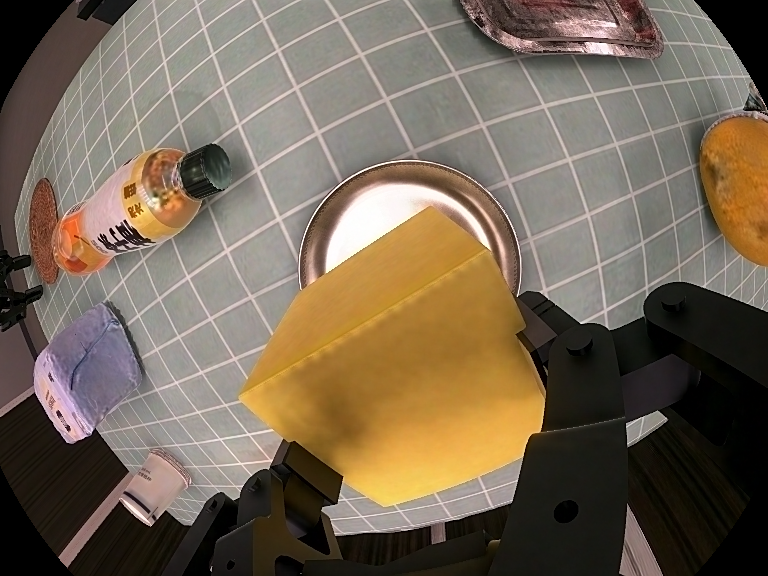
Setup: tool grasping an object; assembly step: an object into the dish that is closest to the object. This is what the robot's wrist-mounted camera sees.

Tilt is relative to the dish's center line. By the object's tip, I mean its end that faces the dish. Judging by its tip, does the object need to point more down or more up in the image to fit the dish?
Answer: down
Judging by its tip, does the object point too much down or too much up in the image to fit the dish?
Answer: up
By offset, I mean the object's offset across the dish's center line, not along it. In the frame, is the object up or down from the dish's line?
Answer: It's down from the line in the frame.
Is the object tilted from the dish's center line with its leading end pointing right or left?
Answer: Left
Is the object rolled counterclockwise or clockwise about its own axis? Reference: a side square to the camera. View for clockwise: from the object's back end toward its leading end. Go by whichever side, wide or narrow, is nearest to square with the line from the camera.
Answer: Counterclockwise
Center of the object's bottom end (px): (404, 312)
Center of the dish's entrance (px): (409, 278)
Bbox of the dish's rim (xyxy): [300, 163, 516, 375]
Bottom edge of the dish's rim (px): (406, 375)
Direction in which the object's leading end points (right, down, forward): [0.00, -0.39, 0.92]
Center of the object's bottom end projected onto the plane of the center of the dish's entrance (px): (405, 288)
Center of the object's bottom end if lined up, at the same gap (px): (409, 299)
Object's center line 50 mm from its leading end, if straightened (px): (400, 369)
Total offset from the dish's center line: 6.6 mm
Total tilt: 9°
